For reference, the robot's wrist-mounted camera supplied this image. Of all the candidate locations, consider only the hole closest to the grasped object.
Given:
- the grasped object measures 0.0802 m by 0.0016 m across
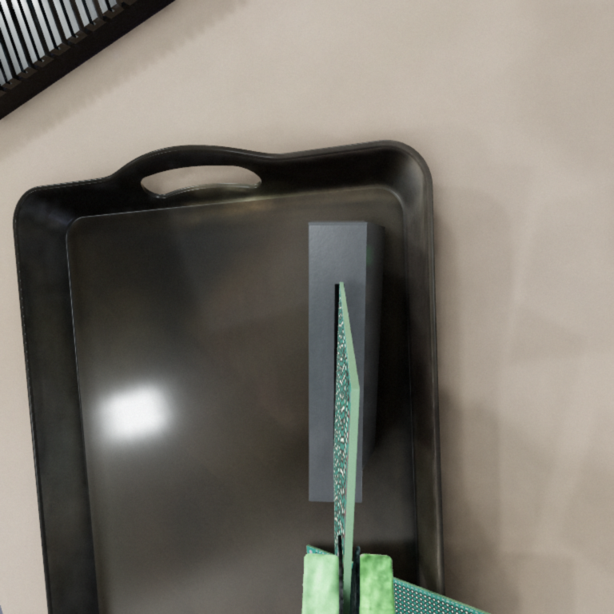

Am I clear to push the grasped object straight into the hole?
No. Move the grasped object 4.3 mm to the far side. Then push it straight in.
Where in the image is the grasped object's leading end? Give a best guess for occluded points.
[338, 373]
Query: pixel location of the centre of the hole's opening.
[338, 373]
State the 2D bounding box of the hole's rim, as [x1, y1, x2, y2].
[333, 283, 344, 457]
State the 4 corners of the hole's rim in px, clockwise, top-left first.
[334, 283], [344, 284], [342, 457], [333, 457]
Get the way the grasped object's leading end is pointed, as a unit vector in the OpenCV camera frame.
[0.04, -0.22, 0.98]
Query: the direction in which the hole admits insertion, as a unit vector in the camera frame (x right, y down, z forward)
[0.05, -0.20, 0.98]
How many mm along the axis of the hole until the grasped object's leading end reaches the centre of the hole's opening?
11.7 mm
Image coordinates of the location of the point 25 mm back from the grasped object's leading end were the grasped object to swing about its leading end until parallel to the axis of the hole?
[339, 394]
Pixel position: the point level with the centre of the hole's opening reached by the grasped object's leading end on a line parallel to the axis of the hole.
[337, 364]
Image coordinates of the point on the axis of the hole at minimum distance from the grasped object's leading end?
[339, 382]
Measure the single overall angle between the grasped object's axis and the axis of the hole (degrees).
1
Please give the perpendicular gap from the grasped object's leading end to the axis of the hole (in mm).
4.3
